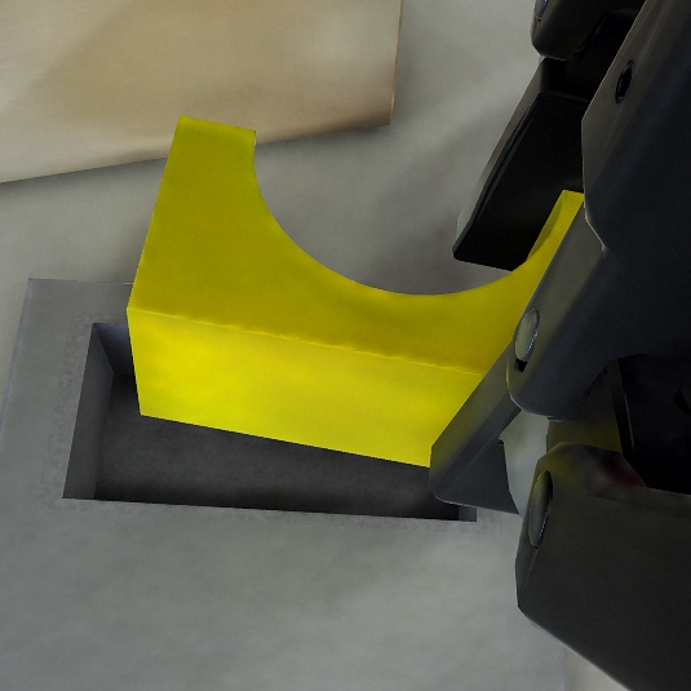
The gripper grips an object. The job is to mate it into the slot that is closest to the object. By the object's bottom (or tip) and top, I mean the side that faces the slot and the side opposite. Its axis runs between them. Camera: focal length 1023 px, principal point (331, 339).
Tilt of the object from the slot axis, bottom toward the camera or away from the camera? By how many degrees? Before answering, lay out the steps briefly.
If it were straight, the object would be seen about 25° from end-on
It's seen about 27° from end-on
Its top leans 27 - 25 = 2° away from the camera, so its bottom points toward the camera
Answer: Toward, 2 degrees
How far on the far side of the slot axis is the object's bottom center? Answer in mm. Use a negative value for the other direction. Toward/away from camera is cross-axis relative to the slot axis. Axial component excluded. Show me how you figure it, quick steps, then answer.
Bottom at (361, 366), slot at (276, 417)
Gap along the axis ≈ 8.0 mm
Pushed straight in, it lands at (358, 388)
Its miss has a component of 31.7 px away from the camera
Scale that way ≈ 5.92 px/mm
Offset = 31.7 / 5.92 = 5.4 mm
Answer: 5.4
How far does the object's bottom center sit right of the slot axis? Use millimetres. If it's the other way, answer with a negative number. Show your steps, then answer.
Bottom at (361, 366), slot at (276, 417)
Gap along the axis ≈ 8.0 mm
Pushed straight in, it lands at (358, 388)
Its miss has a component of 81.4 px right
Scale that way ≈ 6.4 px/mm
Offset = 81.4 / 6.4 = 12.7 mm
Answer: 12.7
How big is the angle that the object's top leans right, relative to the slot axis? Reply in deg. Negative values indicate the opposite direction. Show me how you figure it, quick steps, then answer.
Bottom at (361, 366)
30 mm back along its center line: (395, 263)
If it were straight, that would be at (372, 266)
The difference has a component of 22.9 px right
At about 8.03 px/mm, that's 22.9 / 8.03 = 2.9 mm
Its top leans asin(2.9 / 30) = 6° that way, so its bottom points left
Answer: 6
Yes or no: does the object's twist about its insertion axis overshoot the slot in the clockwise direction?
Yes
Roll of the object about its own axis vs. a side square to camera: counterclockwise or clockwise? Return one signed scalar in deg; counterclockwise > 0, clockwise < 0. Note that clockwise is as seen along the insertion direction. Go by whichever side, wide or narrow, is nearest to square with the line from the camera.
9
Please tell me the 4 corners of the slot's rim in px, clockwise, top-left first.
(92, 322), (474, 343), (476, 522), (62, 498)
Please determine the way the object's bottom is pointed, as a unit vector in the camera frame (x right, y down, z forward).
[-0.12, 0.45, 0.88]
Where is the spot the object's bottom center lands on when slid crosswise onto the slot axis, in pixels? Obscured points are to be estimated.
(275, 397)
